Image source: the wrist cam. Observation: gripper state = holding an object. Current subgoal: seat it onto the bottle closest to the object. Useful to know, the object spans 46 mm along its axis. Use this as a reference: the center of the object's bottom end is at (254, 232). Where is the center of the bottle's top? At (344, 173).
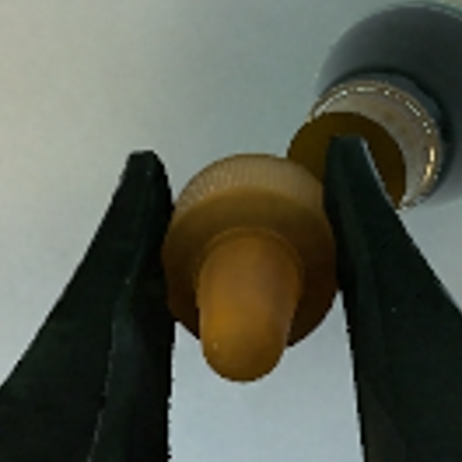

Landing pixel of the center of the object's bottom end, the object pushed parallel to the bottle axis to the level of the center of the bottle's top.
(290, 201)
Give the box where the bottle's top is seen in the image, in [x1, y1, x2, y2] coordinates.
[284, 110, 407, 234]
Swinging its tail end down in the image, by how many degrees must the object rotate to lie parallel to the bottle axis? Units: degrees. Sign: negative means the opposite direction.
-2
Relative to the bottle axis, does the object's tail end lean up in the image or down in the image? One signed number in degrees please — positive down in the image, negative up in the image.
2
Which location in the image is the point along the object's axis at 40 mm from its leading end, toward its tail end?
(243, 336)
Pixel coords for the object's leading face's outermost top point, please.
(253, 151)
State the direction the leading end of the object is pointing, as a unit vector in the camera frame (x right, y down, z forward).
[0.00, -0.26, 0.97]
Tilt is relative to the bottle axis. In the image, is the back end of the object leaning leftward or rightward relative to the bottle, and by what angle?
Rightward, 19°
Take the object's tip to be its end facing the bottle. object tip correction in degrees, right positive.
19
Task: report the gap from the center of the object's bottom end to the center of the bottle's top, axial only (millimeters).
20.1 mm
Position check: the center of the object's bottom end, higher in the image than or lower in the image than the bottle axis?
Lower
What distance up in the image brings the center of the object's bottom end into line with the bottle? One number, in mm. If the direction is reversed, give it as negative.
6.9
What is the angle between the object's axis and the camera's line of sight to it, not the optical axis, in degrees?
21°
